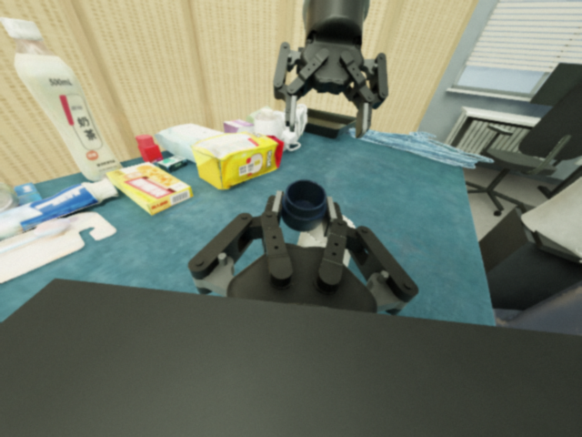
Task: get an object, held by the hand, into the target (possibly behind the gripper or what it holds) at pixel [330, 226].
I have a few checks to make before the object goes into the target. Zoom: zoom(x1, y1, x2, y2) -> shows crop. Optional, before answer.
zoom(200, 120, 400, 320)
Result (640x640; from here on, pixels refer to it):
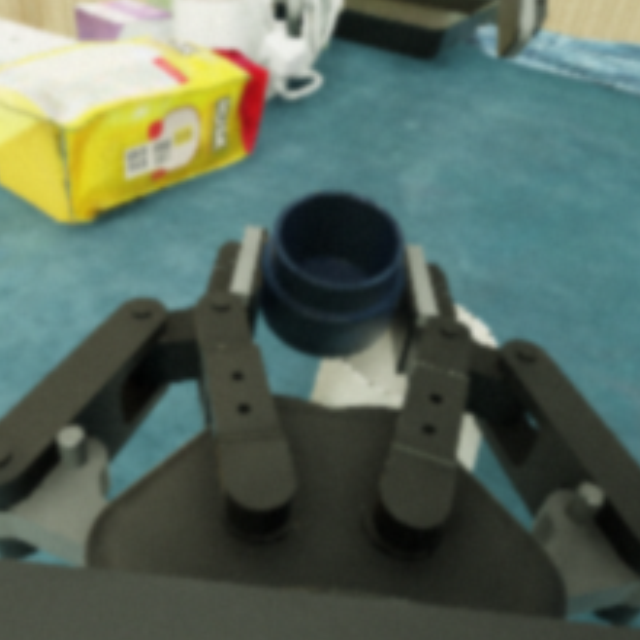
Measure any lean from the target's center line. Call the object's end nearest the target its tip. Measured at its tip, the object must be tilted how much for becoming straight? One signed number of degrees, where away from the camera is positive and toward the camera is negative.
-14°
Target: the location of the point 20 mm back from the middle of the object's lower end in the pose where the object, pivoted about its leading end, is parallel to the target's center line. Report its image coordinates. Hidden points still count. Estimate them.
(334, 251)
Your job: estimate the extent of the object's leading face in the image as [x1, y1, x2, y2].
[259, 254, 391, 361]
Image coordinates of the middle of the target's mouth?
(415, 341)
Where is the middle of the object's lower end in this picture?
(325, 304)
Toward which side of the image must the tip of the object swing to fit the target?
Right
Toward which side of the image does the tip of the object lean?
Left
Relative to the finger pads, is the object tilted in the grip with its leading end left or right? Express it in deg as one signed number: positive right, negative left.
0
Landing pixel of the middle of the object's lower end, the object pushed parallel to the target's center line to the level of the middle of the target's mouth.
(322, 326)
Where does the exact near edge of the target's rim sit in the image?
(408, 399)
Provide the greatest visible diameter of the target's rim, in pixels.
166
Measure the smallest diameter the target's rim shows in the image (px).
105
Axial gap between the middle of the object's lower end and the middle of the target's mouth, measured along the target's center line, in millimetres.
8.8 mm
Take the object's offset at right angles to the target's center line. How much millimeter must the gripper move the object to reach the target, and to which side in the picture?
30.0 mm to the right
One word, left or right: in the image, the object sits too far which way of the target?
left
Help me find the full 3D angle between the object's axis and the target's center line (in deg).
15
